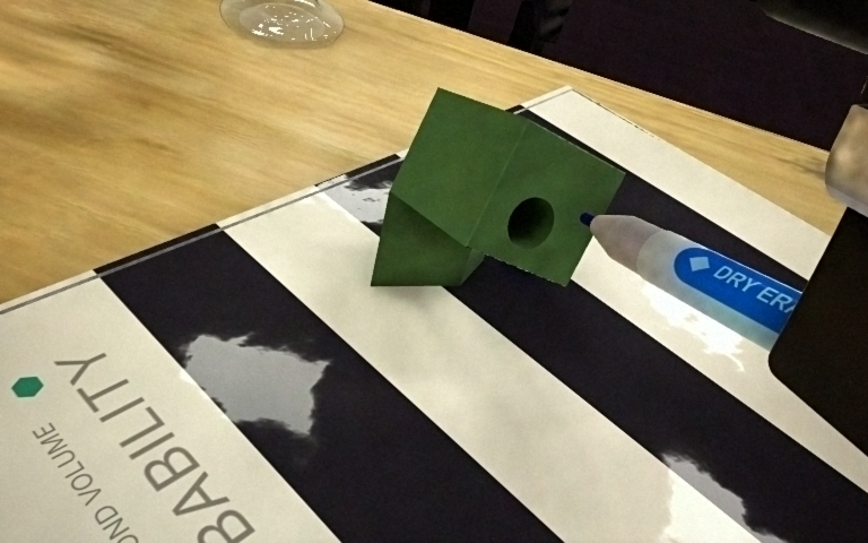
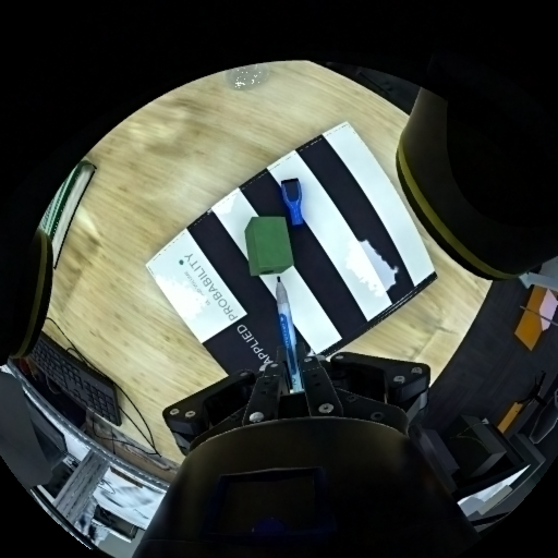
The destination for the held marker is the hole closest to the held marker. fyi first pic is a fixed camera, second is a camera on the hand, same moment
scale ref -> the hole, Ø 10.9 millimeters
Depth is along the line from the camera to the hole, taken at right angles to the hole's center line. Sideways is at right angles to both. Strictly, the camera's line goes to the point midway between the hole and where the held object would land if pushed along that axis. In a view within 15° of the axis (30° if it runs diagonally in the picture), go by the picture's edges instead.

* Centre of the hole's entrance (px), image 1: (531, 223)
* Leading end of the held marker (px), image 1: (582, 216)
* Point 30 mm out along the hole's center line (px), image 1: (626, 278)
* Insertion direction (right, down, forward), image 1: [-0.41, -0.36, 0.84]
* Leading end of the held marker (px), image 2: (278, 276)
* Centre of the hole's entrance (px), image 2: (267, 272)
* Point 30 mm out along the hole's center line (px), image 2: (273, 308)
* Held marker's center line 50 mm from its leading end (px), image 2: (289, 338)
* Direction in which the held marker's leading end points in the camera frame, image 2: [-0.18, -0.97, 0.16]
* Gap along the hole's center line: 5 mm
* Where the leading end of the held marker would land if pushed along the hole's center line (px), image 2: (277, 269)
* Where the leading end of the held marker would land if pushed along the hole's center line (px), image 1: (567, 209)
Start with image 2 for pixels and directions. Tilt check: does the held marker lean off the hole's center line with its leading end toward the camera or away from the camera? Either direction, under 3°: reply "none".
none
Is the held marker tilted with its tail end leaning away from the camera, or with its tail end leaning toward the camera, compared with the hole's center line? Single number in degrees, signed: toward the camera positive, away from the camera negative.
-1
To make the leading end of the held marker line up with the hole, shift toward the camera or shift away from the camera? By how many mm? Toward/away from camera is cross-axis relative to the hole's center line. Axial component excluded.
Away, 3 mm
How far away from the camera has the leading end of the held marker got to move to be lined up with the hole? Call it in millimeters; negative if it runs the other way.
3
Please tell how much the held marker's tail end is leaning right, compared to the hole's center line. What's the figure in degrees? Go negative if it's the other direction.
1
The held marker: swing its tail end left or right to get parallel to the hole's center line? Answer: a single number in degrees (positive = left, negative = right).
1
